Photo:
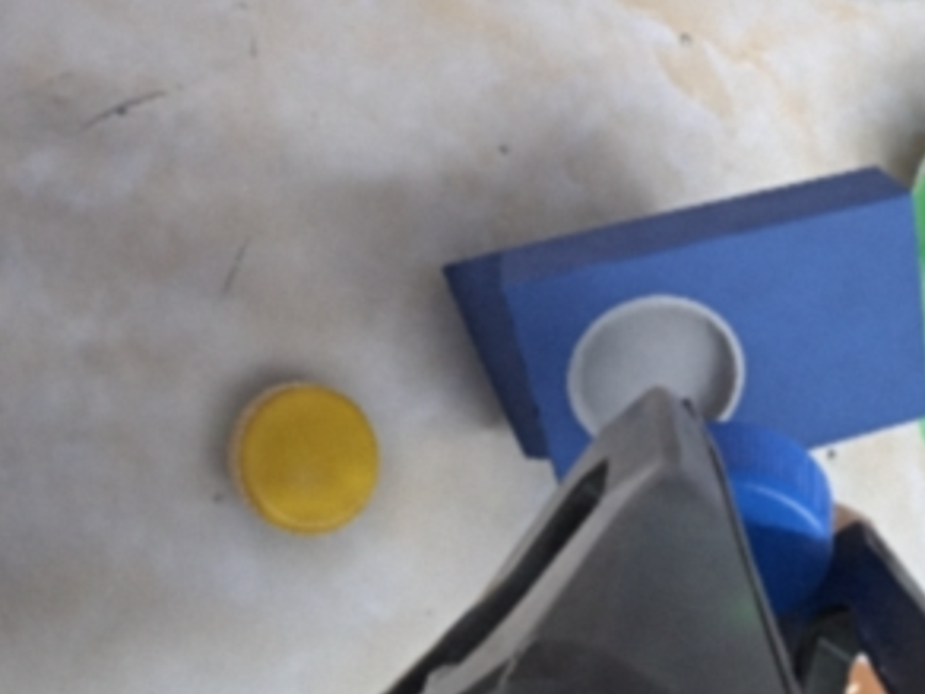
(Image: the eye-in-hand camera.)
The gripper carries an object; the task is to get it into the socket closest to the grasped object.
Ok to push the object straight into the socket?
Not yet. Tilt the object's back end 17° to the right and 3° nearer to the camera, pivoting on its leading end. Move the object 3.8 mm to the left and 2.4 mm further from the camera. Then guide it straight in.
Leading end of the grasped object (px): [727, 504]
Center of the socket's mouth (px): [656, 379]
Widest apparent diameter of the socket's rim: 163 px
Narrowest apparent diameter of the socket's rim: 144 px
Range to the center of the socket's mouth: 18.4 cm
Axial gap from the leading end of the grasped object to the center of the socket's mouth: 48.0 mm
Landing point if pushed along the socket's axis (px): [672, 361]
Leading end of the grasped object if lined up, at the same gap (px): [707, 525]
